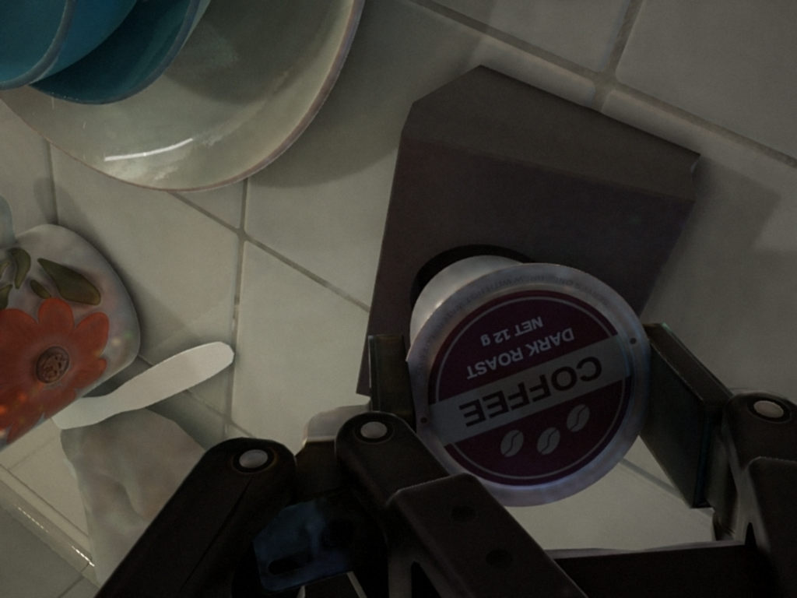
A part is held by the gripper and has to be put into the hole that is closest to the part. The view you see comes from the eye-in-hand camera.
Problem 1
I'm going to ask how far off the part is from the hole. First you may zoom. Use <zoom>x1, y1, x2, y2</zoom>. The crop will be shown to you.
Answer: <zoom>280, 150, 700, 570</zoom>
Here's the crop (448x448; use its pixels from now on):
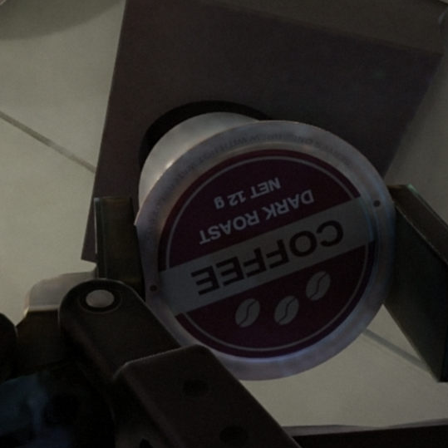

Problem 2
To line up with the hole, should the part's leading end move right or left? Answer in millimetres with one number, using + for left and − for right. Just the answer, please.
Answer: +0.3

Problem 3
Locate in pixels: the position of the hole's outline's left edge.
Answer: (138, 153)

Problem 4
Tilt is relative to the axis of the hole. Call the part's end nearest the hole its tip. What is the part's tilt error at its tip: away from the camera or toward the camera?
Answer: The tip is off by 28° away from the camera.

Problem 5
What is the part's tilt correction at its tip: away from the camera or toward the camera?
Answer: The tip needs 28° toward the camera.

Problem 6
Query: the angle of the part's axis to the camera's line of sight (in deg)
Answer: 20

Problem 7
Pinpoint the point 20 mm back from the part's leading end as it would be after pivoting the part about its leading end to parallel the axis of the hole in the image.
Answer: (206, 248)

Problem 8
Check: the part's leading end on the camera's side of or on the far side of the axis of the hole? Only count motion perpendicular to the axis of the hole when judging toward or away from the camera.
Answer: camera's side

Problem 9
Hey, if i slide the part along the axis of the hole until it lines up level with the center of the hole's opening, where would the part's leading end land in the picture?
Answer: (220, 164)

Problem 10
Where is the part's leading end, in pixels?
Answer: (216, 188)

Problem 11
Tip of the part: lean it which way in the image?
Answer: Right

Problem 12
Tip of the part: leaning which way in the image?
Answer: Left
